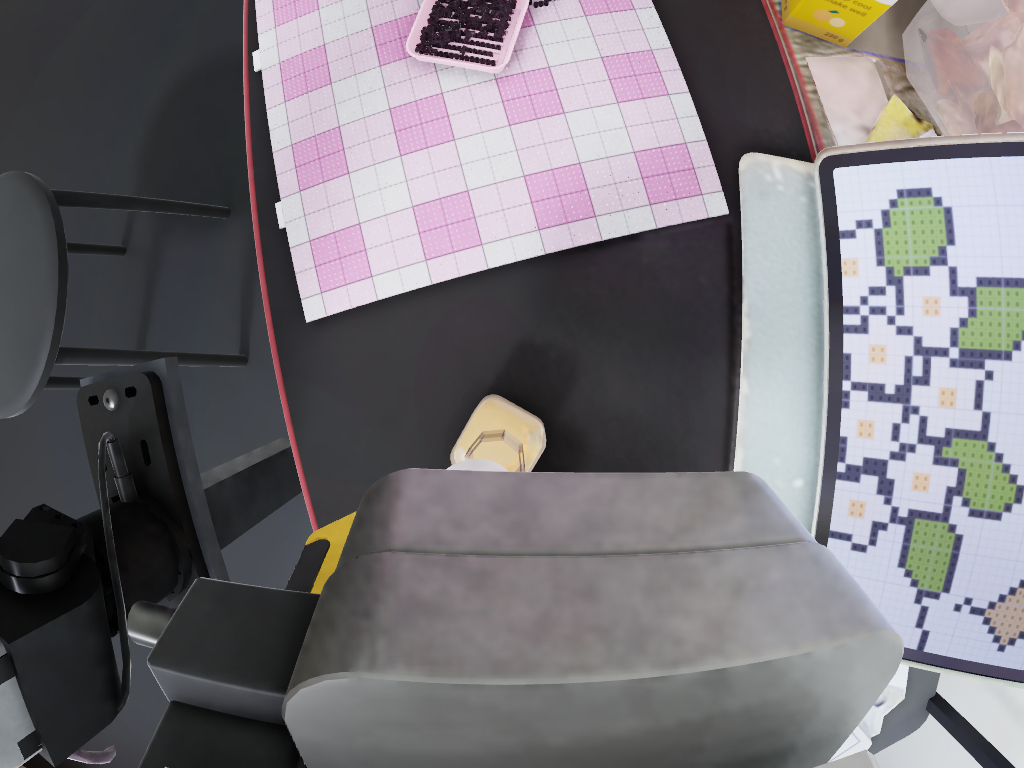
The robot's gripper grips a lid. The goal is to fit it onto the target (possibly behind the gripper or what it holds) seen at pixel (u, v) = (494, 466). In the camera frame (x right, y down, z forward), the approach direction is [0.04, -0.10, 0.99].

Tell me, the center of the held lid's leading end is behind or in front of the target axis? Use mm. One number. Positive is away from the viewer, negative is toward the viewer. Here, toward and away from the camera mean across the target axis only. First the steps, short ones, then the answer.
Leading end at [476, 504], target at [494, 466]
Gap along the axis ≈ 36.4 mm
Pushed straight on, it lands at [486, 472]
Its miss has a component of 8.2 px away from the viewer
Scale that way ≈ 2.59 px/mm
Offset = 8.2 / 2.59 = 3.2 mm
Answer: 3.2
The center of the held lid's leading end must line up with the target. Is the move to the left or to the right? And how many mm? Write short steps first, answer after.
Leading end at [476, 504], target at [494, 466]
Gap along the axis ≈ 36.4 mm
Pushed straight on, it lands at [486, 472]
Its miss has a component of 6.1 px to the left
Scale that way ≈ 2.7 px/mm
Offset = 6.1 / 2.7 = 2.3 mm
Answer: right, 2.3 mm
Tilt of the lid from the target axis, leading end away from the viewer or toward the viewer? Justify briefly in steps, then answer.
Leading end at [476, 504]
10 mm back along its center line: [478, 513]
If it were straight, that would be at [472, 515]
The difference has a component of 2.8 px toward the viewer
At about 3.24 px/mm, that's 2.8 / 3.24 = 0.9 mm
Its rear end leans asin(0.9 / 10) = 5° that way, so its leading end points away from the viewer
Answer: away
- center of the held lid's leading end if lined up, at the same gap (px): [485, 496]
